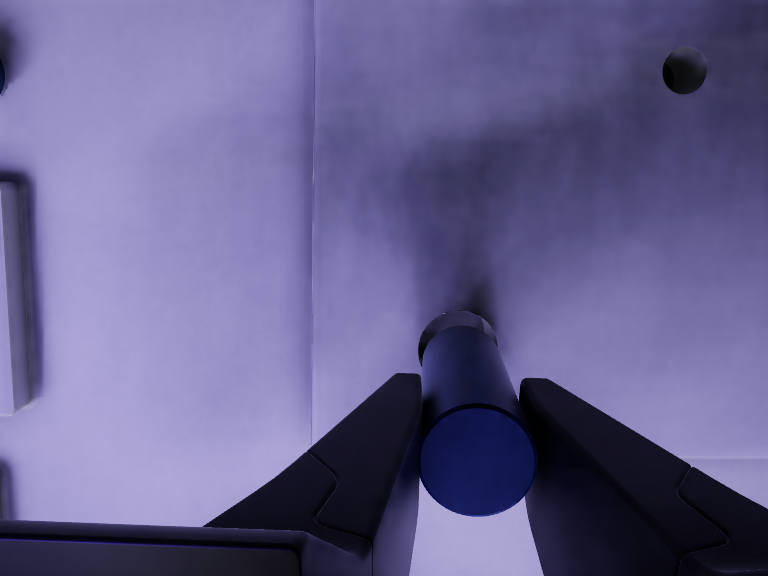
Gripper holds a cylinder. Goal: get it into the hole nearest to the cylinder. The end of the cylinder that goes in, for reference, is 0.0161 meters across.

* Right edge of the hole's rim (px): (497, 349)
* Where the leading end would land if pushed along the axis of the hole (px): (457, 357)
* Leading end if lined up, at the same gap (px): (461, 355)
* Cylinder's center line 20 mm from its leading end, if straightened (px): (480, 393)
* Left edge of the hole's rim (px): (418, 350)
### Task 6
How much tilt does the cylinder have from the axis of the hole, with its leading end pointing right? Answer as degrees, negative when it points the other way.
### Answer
7
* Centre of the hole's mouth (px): (458, 349)
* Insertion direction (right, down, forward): [-0.05, -0.15, 0.99]
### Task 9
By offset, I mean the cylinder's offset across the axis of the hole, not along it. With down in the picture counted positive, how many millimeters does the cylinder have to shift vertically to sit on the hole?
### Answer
-1.6 mm
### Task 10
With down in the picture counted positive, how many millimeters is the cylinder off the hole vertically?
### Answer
1.6 mm
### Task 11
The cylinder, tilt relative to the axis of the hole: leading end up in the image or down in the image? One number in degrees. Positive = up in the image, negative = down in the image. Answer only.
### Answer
0
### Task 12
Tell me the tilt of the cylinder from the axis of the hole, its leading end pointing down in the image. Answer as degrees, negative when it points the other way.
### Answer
0
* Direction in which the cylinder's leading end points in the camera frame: [0.07, -0.16, 0.99]
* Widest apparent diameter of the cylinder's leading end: 79 px
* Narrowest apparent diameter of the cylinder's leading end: 75 px
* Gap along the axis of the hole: 4.8 mm
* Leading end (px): (461, 363)
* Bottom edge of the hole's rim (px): (457, 388)
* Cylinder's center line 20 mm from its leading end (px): (466, 393)
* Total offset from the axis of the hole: 1.6 mm
